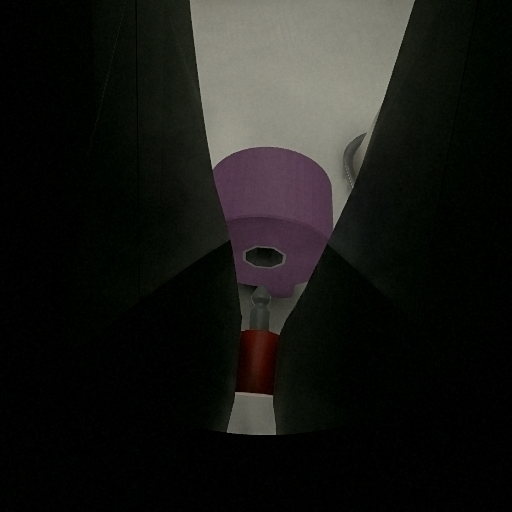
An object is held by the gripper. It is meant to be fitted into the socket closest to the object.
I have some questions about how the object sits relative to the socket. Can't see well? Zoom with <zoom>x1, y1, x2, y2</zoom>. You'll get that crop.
<zoom>110, 150, 370, 410</zoom>
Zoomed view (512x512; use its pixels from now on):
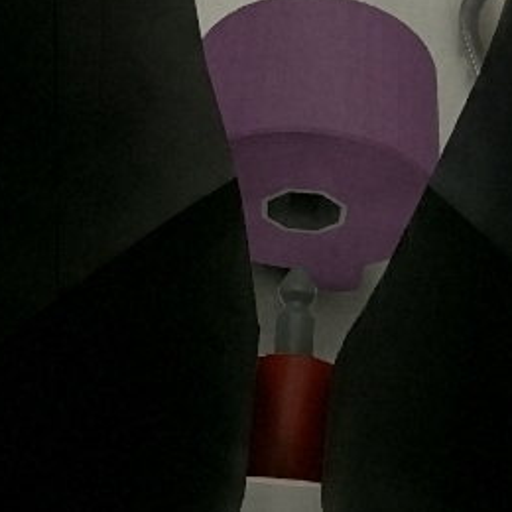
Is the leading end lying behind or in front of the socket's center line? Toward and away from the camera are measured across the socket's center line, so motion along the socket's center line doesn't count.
In front
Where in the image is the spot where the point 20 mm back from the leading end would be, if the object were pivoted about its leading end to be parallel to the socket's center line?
(289,394)
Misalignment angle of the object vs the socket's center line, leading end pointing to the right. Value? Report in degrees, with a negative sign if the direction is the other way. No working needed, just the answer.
0
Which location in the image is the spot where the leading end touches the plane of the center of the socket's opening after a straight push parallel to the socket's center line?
(304,199)
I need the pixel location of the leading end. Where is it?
(299,267)
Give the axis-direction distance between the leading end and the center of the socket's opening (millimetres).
12.5
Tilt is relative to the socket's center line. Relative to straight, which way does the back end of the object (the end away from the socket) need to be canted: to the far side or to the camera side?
Camera side
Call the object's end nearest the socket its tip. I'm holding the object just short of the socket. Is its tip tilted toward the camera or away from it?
Toward the camera.
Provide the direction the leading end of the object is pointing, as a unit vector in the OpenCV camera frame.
[0.08, -0.90, 0.43]
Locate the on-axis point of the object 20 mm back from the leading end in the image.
(289,397)
